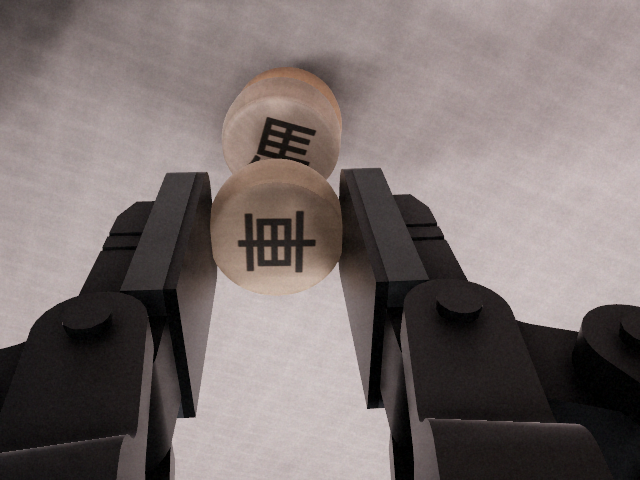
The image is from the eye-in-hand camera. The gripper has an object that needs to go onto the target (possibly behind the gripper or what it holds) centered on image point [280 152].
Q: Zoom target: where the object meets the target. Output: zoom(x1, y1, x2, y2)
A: zoom(120, 0, 420, 300)
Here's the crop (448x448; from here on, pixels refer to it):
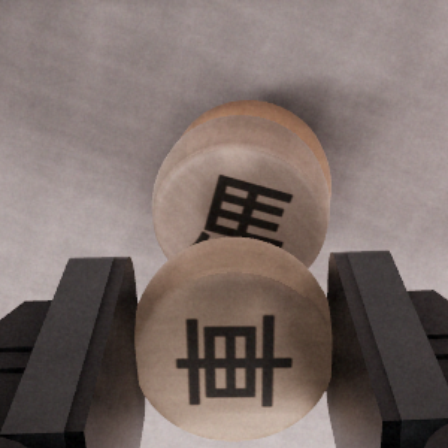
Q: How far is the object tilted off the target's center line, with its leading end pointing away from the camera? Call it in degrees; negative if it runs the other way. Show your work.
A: If it were straight, the object would be seen about 37° from end-on
It's seen about 28° from end-on
Its back end leans 37 - 28 = 9° nearer to the camera, so its leading end points further from the camera
Final answer: 9
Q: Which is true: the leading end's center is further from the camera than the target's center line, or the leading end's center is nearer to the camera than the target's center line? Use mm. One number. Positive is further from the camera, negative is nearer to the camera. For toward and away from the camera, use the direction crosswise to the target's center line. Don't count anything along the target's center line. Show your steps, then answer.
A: Leading end at (234, 321), target at (239, 227)
Gap along the axis ≈ 14.3 mm
Pushed straight on, it lands at (240, 261)
Its miss has a component of 33.9 px further from the camera
Scale that way ≈ 6.07 px/mm
Offset = 33.9 / 6.07 = 5.6 mm
Final answer: 5.6
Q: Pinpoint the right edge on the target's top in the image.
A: (327, 236)
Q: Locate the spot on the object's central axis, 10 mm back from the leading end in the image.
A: (234, 360)
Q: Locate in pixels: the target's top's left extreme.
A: (150, 217)
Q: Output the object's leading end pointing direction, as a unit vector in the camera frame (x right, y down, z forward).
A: [-0.07, -0.51, 0.86]
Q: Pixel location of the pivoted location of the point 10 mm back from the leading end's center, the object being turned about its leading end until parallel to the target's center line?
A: (229, 371)
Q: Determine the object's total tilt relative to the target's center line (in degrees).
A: 9°
